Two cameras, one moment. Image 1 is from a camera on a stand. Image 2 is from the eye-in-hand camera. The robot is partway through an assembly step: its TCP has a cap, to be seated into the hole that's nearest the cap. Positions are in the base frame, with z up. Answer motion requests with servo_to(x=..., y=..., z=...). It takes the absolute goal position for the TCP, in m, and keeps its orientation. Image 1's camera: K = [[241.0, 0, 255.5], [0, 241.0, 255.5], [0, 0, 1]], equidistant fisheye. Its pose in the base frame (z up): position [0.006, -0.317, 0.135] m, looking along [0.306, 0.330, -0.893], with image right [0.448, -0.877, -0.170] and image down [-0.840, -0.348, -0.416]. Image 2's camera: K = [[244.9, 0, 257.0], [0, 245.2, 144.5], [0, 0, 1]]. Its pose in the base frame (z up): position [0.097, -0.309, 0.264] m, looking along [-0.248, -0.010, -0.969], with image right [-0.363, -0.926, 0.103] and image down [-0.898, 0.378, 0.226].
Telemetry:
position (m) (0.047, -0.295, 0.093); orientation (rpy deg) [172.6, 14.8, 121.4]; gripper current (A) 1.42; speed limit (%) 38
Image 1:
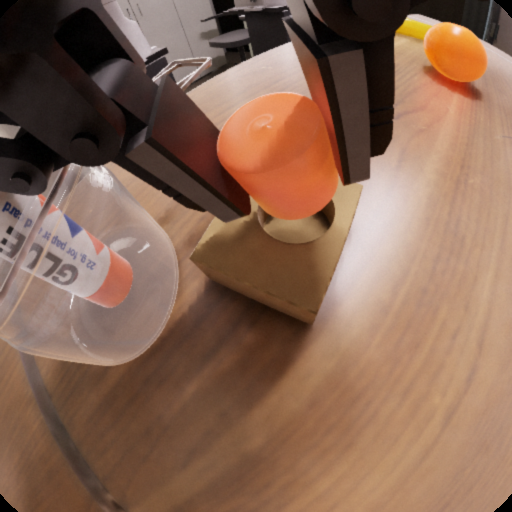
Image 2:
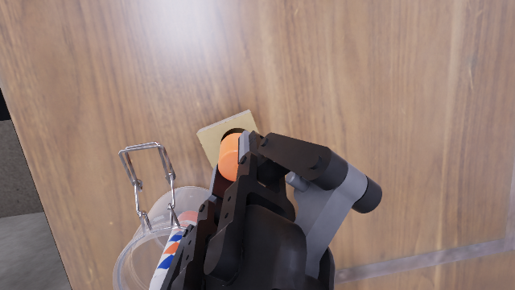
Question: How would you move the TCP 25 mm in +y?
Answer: servo_to(x=0.047, y=-0.270, z=0.093)
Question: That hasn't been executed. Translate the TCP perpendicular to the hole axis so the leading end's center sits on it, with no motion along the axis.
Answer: servo_to(x=0.047, y=-0.295, z=0.093)
